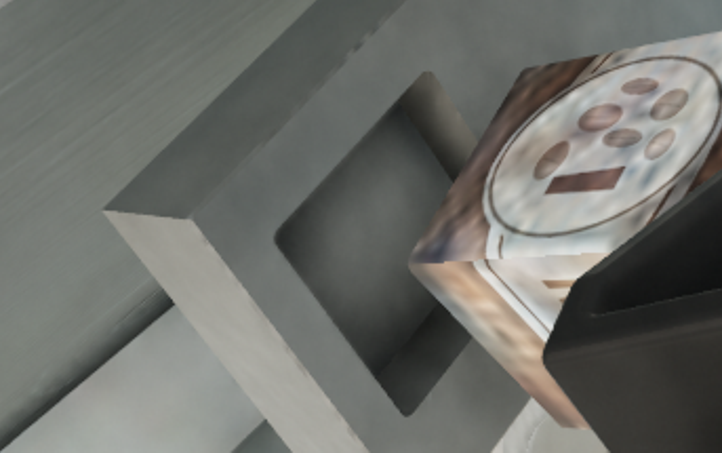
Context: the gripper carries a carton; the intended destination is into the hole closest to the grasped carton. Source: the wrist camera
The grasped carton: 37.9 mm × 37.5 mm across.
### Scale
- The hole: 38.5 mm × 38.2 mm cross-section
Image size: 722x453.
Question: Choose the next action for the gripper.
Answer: Tilt the carton's back end 7 deg down in the image, pivoting on its leading end. Turn it 7 deg clockwise, as seen from its back end. Move the carton 1 mm down in the image and 5 mm toward the camera. Then push it straight in.
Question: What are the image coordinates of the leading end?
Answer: [546, 245]
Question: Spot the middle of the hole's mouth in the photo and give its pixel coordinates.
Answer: [417, 240]
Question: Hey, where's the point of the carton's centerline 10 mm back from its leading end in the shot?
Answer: [595, 241]
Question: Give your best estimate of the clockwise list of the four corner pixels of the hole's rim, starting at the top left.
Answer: [428, 66], [545, 244], [406, 421], [270, 237]
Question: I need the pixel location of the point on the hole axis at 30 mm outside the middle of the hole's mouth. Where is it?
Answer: [549, 255]
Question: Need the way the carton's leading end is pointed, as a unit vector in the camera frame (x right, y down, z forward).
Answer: [-0.67, 0.18, 0.71]
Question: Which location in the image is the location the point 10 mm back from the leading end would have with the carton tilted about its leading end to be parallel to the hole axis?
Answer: [594, 250]
